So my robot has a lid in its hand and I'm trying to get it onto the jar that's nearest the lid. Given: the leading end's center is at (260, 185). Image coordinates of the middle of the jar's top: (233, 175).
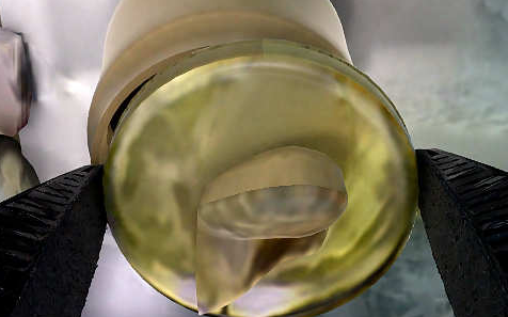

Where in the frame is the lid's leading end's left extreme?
(109, 192)
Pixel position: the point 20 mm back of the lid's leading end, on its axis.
(260, 226)
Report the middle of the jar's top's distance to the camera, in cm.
19.1 cm
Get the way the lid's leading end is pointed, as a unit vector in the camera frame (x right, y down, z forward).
[0.01, -0.49, 0.87]
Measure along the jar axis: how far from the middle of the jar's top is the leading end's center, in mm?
4 mm
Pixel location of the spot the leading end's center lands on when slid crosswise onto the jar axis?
(233, 184)
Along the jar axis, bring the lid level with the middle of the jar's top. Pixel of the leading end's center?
(259, 176)
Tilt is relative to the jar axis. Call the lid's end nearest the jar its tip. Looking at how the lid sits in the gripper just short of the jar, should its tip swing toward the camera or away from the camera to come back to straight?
Its tip should swing 4° toward the camera.
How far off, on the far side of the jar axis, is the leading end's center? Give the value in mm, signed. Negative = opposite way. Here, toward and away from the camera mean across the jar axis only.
1
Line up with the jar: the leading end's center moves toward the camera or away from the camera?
Toward
